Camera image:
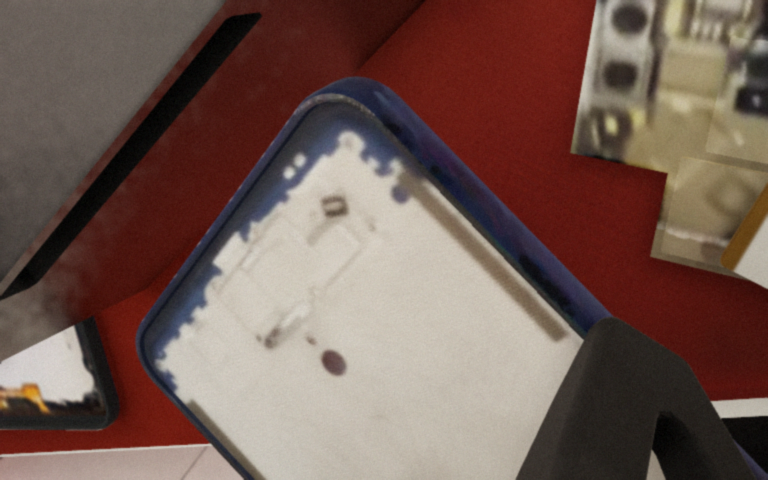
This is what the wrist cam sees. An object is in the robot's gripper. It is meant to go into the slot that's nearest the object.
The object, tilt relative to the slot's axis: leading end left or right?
left

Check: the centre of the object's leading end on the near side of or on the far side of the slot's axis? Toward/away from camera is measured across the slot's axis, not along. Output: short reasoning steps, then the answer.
Leading end at (222, 219), slot at (116, 172)
Gap along the axis ≈ 18.7 mm
Pushed straight in, it lands at (152, 129)
Its miss has a component of 13.7 px to the near side
Scale that way ≈ 1.83 px/mm
Offset = 13.7 / 1.83 = 7.5 mm
=> near side

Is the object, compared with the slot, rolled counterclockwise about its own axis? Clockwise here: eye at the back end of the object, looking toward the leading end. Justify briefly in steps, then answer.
Across its leading end, its midline runs from (206, 229) to (237, 209)
Matched to the slot, that would run from (207, 227) to (236, 211)
So it's rolled about 7° counterclockwise
=> yes

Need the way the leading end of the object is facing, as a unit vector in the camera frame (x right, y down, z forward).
[-0.69, -0.72, 0.05]

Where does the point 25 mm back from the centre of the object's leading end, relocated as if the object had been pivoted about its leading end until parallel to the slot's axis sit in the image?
(317, 341)
